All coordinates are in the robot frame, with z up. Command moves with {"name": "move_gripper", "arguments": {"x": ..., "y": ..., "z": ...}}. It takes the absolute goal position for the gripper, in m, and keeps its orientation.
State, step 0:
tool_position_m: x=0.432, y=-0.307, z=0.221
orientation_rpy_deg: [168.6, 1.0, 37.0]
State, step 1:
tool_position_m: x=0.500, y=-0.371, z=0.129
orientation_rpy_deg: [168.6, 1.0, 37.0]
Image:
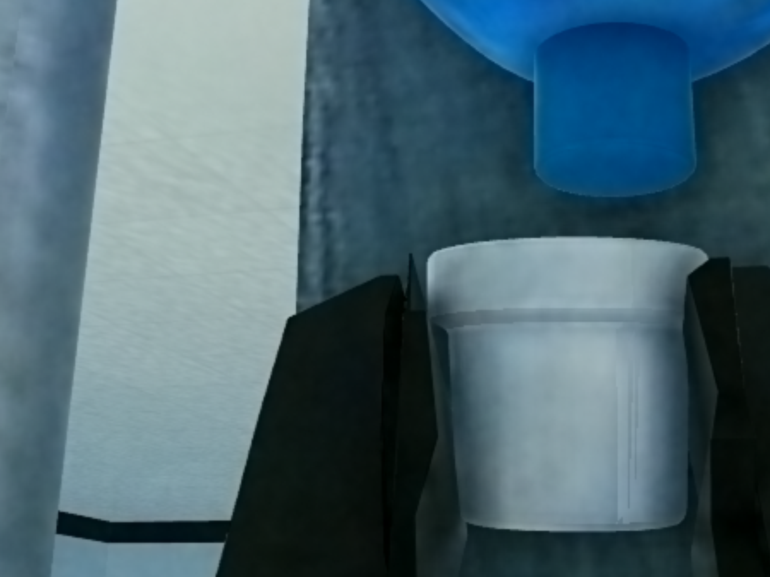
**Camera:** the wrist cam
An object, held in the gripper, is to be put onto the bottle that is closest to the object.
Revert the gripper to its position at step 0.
{"name": "move_gripper", "arguments": {"x": 0.432, "y": -0.307, "z": 0.221}}

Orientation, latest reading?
[168.6, 1.0, 37.0]
